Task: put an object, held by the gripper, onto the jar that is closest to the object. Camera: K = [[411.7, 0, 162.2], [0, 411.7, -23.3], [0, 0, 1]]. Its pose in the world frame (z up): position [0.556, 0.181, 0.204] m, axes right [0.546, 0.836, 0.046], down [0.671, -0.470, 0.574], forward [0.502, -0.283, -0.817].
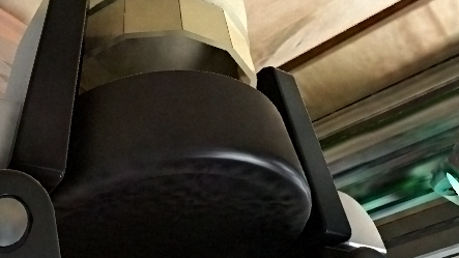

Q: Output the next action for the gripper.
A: Tilt the object's tail end 3° left, pivoting on its leading end. Then slide it straight on.
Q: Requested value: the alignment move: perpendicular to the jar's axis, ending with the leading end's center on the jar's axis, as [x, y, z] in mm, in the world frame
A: [-0.2, 0.5, 0.0]
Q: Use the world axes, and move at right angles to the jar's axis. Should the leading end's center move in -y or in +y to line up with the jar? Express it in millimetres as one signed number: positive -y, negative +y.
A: -0.5
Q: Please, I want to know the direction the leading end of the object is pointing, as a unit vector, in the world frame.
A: [-0.02, -0.05, -1.00]
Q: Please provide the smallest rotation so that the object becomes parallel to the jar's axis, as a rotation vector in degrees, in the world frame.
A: [3, -1, 0]
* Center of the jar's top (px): (159,102)
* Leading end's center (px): (160,155)
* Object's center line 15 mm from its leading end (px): (168,239)
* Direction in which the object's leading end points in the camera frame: [-0.10, -0.57, 0.82]
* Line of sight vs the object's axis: 58°
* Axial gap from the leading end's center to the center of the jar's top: 12.0 mm
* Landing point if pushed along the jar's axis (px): (158,104)
